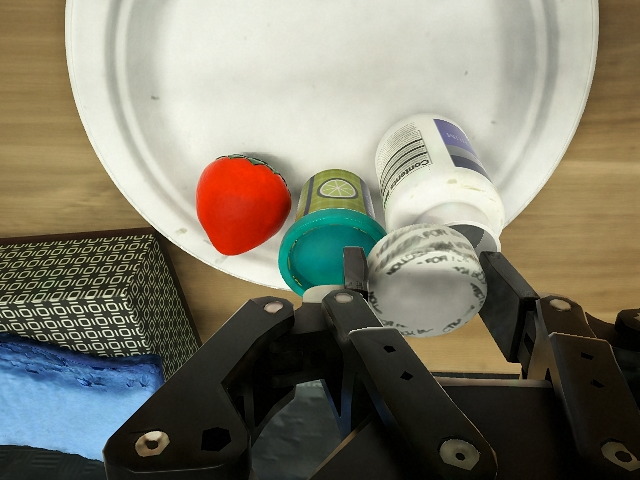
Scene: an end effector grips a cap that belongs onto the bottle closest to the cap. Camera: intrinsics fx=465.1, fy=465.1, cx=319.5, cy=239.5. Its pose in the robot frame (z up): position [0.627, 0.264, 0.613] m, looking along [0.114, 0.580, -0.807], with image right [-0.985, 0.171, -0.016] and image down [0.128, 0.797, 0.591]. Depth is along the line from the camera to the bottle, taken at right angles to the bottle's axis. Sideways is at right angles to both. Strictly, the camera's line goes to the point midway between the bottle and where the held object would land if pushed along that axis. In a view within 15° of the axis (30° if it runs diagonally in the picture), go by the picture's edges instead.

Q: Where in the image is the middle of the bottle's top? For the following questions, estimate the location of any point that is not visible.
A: x=456, y=257
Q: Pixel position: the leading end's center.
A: x=419, y=265
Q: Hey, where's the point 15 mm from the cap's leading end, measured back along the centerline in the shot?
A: x=426, y=294
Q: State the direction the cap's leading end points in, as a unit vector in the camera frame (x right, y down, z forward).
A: [0.03, -0.59, 0.81]
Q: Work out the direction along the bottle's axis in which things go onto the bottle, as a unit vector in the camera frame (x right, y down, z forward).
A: [0.02, -0.59, 0.81]
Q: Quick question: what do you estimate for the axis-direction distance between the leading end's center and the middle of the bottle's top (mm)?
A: 3 mm
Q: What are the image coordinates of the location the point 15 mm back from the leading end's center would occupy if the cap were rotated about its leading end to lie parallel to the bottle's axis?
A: x=426, y=294
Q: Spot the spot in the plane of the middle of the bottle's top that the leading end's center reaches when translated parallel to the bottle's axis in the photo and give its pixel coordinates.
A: x=418, y=261
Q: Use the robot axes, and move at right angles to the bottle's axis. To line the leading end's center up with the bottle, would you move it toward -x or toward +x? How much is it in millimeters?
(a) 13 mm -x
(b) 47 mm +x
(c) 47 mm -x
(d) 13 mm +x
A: a
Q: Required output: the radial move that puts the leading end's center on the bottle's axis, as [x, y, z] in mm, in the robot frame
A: [-13.4, 0.3, 0.0]
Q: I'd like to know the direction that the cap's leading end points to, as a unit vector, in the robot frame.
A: [-0.01, 0.00, -1.00]
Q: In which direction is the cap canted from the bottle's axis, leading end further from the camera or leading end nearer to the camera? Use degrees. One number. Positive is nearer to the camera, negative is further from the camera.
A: 0
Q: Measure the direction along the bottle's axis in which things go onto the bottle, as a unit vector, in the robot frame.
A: [0.00, 0.00, -1.00]
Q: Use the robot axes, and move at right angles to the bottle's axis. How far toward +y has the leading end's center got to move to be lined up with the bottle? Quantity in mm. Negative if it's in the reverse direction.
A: 0
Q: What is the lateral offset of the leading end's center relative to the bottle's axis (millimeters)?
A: 13 mm
